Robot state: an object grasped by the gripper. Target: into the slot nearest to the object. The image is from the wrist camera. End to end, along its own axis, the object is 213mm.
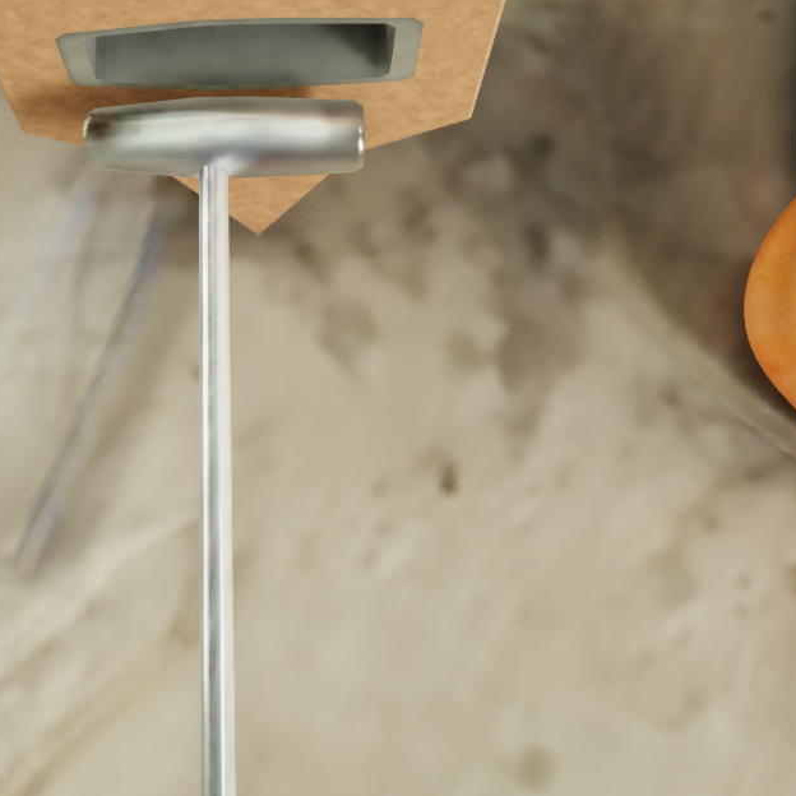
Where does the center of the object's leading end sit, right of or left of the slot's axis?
left

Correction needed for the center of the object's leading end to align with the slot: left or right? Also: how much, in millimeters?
2 mm right

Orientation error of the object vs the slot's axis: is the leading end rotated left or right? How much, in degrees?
0.2° right

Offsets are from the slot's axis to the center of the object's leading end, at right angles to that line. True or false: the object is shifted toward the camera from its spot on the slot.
False

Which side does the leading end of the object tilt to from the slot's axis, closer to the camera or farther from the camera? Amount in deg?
0.6° farther

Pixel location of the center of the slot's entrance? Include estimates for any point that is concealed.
(241, 55)

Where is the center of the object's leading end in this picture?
(225, 101)

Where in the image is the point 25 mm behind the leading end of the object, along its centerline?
(228, 266)

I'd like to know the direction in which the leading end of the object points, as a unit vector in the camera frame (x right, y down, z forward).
[-0.04, -0.95, 0.31]

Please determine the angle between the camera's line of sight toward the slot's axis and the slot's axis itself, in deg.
57.5

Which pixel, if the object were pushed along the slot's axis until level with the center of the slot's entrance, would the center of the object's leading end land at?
(225, 73)

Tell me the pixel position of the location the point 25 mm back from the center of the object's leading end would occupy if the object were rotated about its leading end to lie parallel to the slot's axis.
(229, 267)

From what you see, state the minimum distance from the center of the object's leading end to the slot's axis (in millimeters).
5
